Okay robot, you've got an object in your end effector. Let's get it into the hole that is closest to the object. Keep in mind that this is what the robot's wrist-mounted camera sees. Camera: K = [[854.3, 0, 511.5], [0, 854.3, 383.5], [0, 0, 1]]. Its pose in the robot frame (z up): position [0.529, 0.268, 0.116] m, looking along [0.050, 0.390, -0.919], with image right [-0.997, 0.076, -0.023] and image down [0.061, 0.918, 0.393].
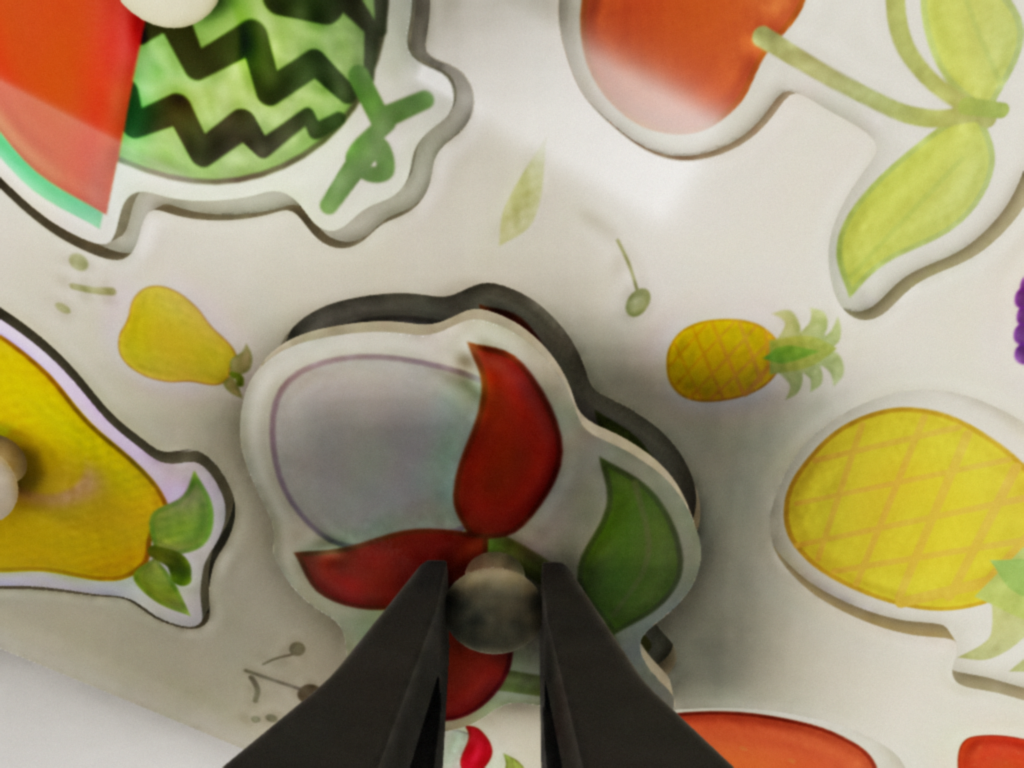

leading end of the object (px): [487, 539]
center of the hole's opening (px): [495, 509]
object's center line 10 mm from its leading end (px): [485, 584]
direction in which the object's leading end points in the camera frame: [0.00, -0.41, 0.91]
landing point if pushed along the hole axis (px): [490, 506]
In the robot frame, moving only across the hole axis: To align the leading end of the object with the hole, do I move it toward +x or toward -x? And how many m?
0.0008 m -x
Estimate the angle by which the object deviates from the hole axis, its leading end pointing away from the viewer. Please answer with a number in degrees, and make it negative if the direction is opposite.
-1
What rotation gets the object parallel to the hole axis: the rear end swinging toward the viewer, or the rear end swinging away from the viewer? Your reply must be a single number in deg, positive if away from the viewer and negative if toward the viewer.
-1
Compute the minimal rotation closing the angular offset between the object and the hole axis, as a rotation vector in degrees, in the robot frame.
[1, 1, 0]
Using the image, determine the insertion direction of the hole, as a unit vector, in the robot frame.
[0.00, 0.00, -1.00]
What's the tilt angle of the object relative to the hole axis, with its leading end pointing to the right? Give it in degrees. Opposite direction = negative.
-1
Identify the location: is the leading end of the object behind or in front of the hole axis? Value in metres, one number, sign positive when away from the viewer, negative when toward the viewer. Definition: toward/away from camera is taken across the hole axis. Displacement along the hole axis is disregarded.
-0.0003
